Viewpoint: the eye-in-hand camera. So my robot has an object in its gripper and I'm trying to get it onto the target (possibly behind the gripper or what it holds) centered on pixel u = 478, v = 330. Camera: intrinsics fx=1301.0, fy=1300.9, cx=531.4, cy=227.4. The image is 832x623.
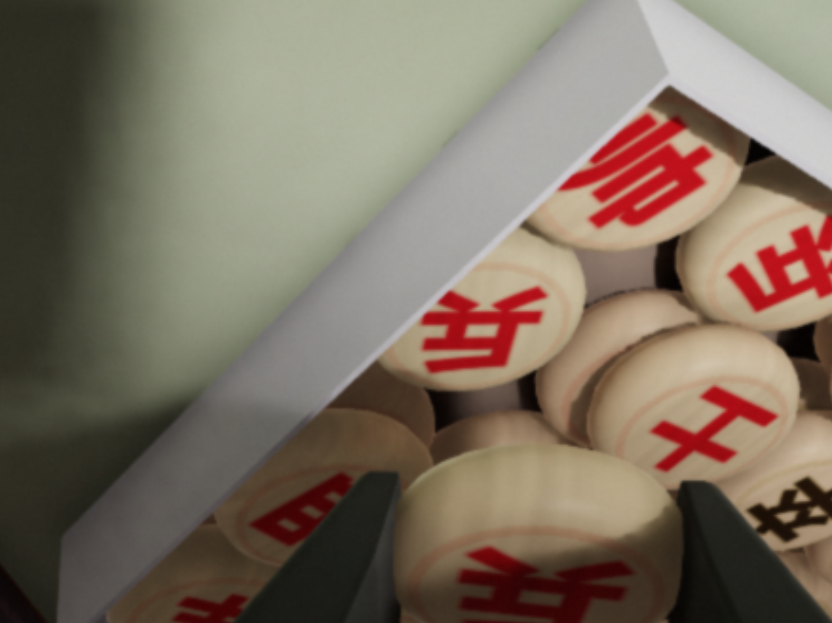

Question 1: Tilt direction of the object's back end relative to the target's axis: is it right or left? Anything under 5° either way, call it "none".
Left

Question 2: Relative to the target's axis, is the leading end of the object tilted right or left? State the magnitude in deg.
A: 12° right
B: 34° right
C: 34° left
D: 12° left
A

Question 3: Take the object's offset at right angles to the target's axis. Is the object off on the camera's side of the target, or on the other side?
the camera's side

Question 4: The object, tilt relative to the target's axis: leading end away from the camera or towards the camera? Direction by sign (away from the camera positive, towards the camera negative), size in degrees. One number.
2
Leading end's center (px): [537, 514]
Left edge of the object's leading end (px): [398, 520]
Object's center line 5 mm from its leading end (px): [536, 564]
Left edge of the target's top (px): [371, 355]
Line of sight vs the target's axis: 51°
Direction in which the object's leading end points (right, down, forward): [0.02, -0.72, 0.70]
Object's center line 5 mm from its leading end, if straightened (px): [549, 563]
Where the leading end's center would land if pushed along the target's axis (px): [474, 245]
